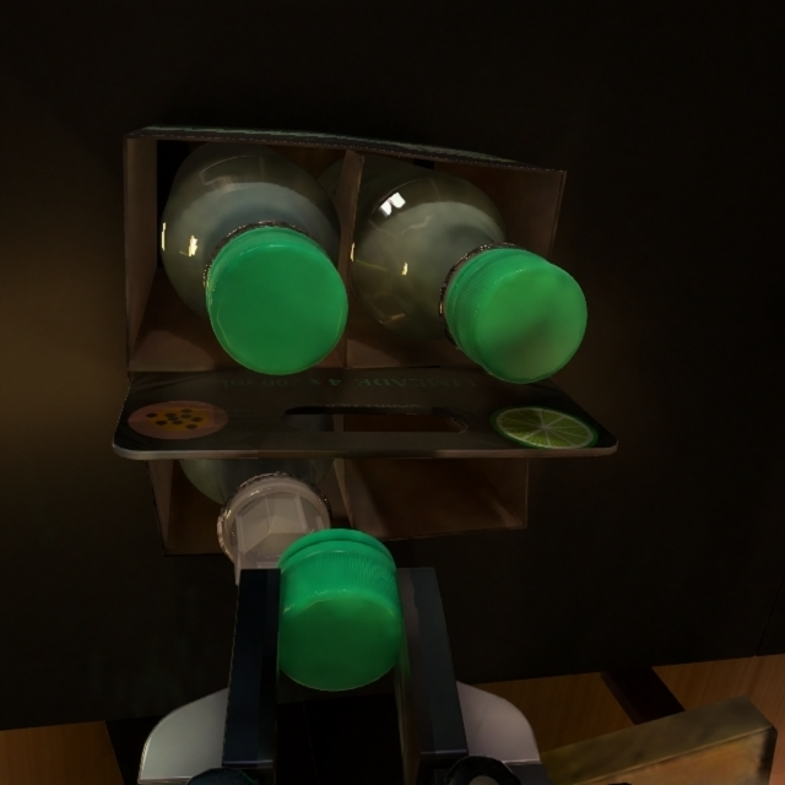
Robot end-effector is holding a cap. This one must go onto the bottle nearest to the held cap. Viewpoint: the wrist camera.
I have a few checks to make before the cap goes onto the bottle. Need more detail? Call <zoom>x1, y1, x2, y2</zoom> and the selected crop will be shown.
<zoom>140, 480, 440, 780</zoom>
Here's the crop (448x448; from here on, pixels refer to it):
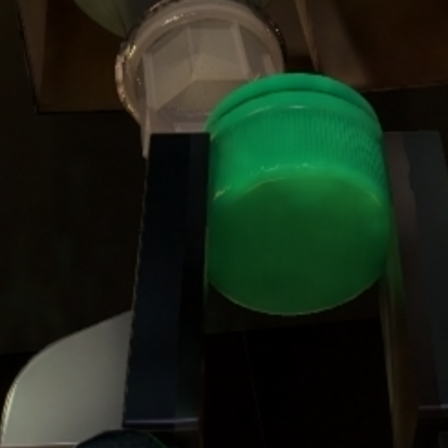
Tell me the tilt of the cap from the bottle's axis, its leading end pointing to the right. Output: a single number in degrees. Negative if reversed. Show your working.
Leading end at [291, 145]
10 mm back along its center line: [295, 198]
If it were straight, that would be at [304, 191]
The difference has a component of 11.1 px to the left
At about 7.86 px/mm, that's 11.1 / 7.86 = 1.4 mm
Its tail end leans asin(1.4 / 10) = 8° that way, so its leading end points to the right
Final answer: +8
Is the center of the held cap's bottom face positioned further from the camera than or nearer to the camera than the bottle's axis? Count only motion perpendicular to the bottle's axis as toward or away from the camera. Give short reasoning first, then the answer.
Leading end at [291, 145], bottle at [214, 130]
Gap along the axis ≈ 9.1 mm
Pushed straight on, it lands at [280, 108]
Its miss has a component of 3.7 px nearer to the camera
Scale that way ≈ 5.79 px/mm
Offset = 3.7 / 5.79 = 0.6 mm
Final answer: Nearer
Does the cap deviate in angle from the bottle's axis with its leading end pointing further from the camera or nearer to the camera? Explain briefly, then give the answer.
If it were straight, the cap would be seen about 37° from end-on
It's seen about 42° from end-on
Its tail end leans 42 - 37 = 5° further from the camera, so its leading end points nearer to the camera
Final answer: Nearer
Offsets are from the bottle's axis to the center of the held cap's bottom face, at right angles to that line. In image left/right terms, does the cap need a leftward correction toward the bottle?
Yes
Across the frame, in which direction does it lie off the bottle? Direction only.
right
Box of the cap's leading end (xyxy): [198, 71, 381, 213]
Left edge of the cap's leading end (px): [200, 162]
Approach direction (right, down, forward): [-0.25, -0.36, 0.90]
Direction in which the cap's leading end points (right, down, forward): [-0.12, -0.45, 0.88]
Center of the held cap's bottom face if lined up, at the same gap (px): [222, 169]
